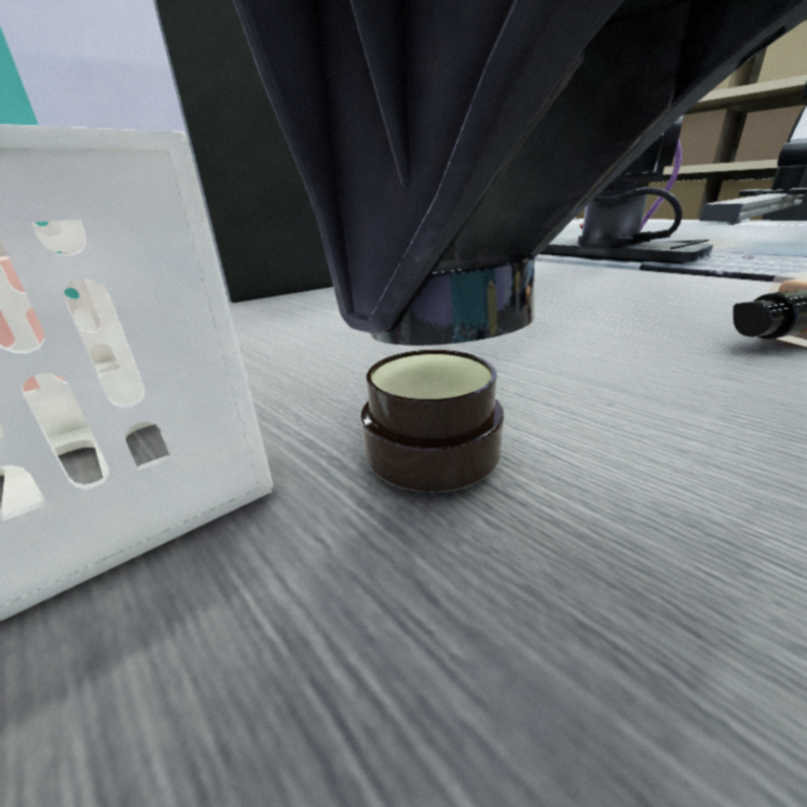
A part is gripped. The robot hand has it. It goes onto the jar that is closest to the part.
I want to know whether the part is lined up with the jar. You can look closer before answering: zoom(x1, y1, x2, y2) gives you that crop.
zoom(320, 210, 600, 490)
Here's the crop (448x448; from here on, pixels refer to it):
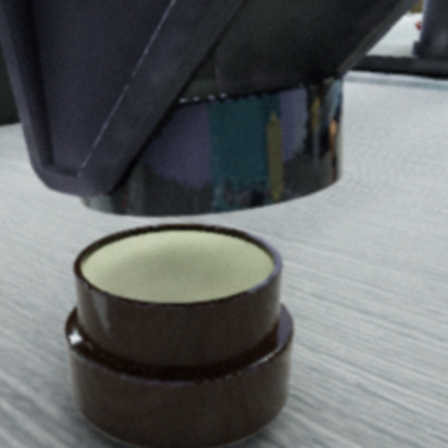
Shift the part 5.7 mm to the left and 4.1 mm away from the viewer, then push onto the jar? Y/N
No. Swing the part's tail end 4.8° to the right and 5.0° toward the viewer, pivoting on its bottom. Then make that move, and guide it straight on.
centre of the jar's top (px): (176, 258)
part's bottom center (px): (207, 182)
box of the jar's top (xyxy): [73, 223, 282, 306]
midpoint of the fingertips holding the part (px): (213, 162)
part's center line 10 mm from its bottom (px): (203, 123)
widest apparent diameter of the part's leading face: 264 px
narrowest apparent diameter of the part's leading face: 55 px
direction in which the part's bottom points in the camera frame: [0.12, 0.92, 0.38]
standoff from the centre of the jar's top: 16.1 mm
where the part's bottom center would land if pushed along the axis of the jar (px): (207, 267)
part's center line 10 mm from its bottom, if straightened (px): (208, 124)
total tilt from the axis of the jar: 6.9°
